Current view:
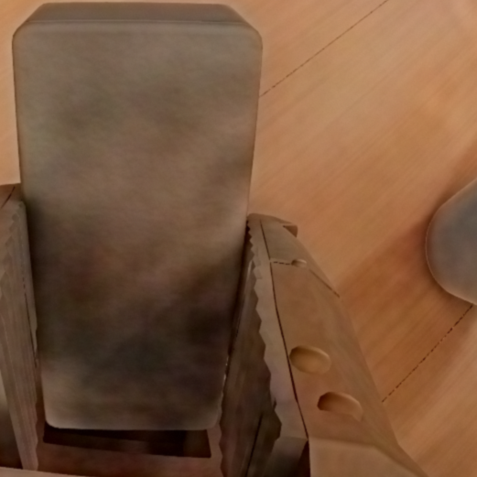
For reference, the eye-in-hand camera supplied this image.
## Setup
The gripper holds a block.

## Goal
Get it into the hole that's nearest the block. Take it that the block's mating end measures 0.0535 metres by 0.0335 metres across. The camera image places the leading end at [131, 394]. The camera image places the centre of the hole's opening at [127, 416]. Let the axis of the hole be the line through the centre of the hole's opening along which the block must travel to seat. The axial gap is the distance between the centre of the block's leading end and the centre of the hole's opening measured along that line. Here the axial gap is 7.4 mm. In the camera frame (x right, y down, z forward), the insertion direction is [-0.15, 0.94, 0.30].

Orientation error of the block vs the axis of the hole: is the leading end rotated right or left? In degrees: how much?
8 degrees right
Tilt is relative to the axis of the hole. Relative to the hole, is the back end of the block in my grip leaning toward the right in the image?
No
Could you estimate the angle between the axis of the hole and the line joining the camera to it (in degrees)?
48
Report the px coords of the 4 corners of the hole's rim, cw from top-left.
[51, 375], [199, 391], [212, 458], [41, 442]
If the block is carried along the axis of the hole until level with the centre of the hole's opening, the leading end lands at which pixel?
[127, 410]
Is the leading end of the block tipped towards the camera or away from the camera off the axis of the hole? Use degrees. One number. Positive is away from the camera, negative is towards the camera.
8
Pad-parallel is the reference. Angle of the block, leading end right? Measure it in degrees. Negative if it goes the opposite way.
1
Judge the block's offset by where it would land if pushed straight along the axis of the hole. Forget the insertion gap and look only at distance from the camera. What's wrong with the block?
Too far from the camera.
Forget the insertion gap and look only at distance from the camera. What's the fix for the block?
Move it toward the camera.
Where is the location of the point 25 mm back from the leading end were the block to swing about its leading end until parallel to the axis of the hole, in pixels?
[145, 335]
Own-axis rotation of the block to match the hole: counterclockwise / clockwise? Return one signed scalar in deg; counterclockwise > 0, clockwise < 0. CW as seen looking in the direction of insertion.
1
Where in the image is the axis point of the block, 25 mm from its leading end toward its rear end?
[133, 339]
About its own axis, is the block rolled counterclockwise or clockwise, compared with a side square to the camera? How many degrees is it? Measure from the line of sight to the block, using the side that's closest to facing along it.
1 degree counterclockwise
